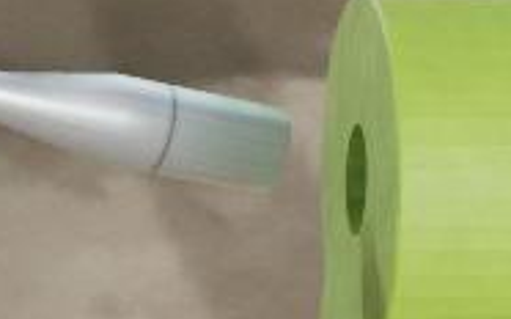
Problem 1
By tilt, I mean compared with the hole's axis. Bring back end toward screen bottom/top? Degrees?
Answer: Toward screen bottom, 9°
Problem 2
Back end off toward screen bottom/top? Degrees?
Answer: Toward screen top, 9°
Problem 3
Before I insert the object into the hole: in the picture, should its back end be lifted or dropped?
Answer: Dropped
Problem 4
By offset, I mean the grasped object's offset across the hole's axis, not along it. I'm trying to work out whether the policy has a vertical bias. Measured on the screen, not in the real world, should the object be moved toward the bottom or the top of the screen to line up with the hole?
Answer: Bottom
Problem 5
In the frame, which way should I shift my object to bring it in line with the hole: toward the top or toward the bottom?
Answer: bottom
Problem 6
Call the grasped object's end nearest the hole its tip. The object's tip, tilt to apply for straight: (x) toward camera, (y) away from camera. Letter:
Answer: x
